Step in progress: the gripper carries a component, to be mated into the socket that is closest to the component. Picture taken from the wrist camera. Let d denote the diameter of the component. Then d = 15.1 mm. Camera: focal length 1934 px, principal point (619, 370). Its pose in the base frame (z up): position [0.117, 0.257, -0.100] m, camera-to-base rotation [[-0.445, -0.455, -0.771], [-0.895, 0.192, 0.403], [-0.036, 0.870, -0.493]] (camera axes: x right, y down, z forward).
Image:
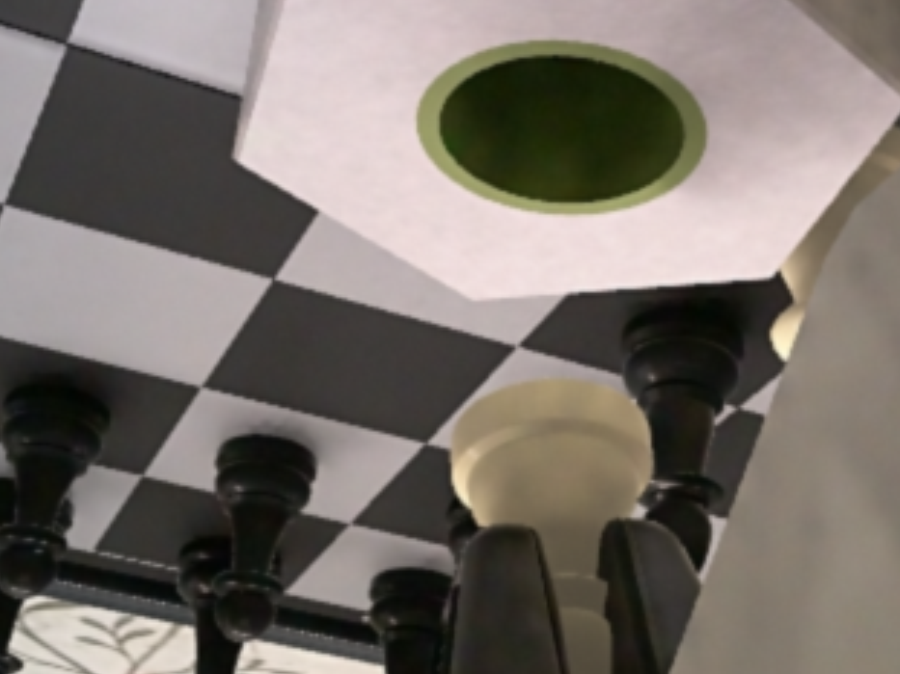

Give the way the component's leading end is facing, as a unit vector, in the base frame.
[-0.06, 0.16, -0.99]

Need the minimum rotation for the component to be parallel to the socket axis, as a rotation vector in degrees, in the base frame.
[-9, -4, 0]

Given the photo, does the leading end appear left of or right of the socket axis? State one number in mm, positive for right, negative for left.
0.5

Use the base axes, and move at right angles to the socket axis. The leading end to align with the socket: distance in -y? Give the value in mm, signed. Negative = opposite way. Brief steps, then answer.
Move right ≈ -0.5 mm, along [-0.50, -0.87, 0.00]
Move away from the camera ≈ -10.7 mm, along [-0.87, 0.50, 0.00]
y: -0.5 × -0.87 + -10.7 × 0.5 = -4.9 mm
So: 4.9

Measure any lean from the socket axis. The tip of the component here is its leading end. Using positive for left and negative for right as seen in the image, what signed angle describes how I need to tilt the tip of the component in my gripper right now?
-6°

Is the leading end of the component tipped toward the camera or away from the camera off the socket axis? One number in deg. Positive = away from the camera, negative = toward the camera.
8

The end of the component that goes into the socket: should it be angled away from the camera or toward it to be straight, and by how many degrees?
Toward the camera, 8°

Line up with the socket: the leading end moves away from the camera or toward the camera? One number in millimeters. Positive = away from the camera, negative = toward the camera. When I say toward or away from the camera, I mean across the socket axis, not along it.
-10.7
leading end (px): (550, 435)
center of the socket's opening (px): (561, 133)
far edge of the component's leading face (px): (547, 490)
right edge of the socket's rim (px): (684, 141)
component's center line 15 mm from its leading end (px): (562, 607)
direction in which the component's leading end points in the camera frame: [-0.08, -0.80, 0.60]
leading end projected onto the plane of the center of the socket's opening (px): (563, 212)
